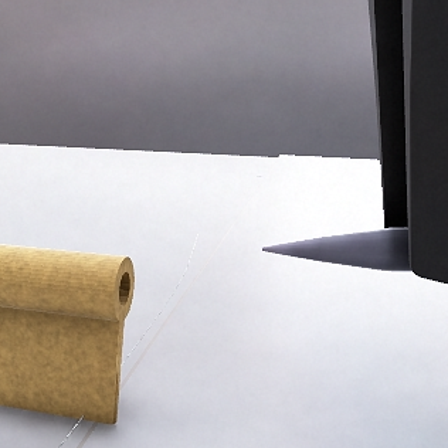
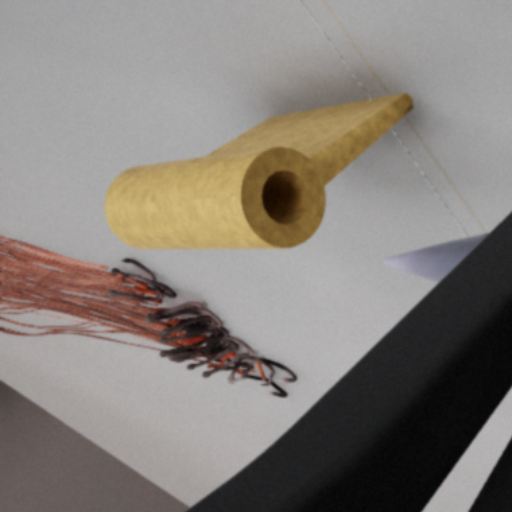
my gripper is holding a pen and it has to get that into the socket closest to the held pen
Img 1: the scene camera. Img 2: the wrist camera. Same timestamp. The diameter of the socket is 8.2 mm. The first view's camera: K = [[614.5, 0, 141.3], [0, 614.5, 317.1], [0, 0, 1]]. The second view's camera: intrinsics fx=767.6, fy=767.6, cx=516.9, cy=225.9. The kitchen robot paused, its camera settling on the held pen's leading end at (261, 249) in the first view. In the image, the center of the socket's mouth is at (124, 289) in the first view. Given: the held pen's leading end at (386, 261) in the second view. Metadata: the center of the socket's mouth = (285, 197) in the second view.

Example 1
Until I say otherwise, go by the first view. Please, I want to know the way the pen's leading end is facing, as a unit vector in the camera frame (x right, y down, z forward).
[-0.97, -0.03, 0.25]
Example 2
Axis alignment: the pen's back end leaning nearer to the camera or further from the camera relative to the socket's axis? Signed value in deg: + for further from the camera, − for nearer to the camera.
2
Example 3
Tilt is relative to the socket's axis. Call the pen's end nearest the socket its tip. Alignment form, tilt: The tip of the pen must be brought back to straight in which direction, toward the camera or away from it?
The tip must be brought back 2° away from the camera.
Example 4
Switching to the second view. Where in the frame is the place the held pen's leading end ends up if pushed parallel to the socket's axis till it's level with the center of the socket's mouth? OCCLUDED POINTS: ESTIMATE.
(235, 260)
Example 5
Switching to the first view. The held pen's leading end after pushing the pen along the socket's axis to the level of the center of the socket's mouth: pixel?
(124, 237)
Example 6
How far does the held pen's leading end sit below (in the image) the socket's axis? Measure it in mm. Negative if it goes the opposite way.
-12
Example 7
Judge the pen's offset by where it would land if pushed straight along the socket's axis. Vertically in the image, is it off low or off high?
High
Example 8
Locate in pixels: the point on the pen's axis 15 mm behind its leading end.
(334, 249)
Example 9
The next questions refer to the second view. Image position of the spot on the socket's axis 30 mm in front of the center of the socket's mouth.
(428, 187)
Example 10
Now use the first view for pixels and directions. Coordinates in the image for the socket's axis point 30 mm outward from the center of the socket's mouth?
(252, 303)
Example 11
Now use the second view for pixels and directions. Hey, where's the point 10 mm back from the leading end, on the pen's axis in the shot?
(443, 263)
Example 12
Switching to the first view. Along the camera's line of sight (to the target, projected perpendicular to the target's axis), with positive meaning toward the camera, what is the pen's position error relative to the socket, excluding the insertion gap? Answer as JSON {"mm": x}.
{"mm": 4}
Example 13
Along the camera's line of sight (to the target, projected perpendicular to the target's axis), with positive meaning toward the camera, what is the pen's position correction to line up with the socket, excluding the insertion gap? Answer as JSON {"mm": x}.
{"mm": -4}
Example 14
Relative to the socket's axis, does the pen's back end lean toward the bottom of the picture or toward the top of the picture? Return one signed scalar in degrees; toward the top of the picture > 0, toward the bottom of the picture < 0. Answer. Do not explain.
5
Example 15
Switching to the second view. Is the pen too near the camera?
Yes
